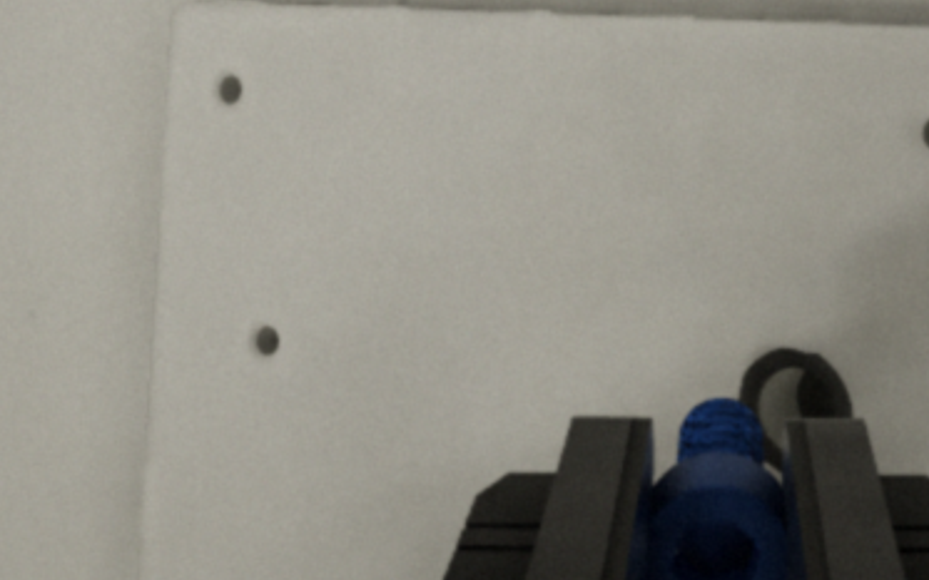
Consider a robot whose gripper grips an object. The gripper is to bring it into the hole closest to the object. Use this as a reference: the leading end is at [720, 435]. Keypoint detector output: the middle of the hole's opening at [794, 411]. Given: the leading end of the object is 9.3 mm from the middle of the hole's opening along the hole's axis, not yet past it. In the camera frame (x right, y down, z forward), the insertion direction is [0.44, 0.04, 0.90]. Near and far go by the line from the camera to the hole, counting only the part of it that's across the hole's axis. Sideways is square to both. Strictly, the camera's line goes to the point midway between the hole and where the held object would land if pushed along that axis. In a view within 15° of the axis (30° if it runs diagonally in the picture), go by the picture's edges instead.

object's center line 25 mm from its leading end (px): [720, 541]
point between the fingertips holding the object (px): [717, 561]
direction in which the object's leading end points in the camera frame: [-0.03, -0.15, 0.99]
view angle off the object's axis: 20°
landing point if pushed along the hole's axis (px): [762, 422]
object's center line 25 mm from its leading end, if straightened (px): [584, 479]
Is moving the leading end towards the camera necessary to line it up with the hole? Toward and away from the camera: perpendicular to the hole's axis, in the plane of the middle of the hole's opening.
yes
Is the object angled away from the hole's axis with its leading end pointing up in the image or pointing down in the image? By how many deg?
up, 19°
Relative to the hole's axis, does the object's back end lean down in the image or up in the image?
down
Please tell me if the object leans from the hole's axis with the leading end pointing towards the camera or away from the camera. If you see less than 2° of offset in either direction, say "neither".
away
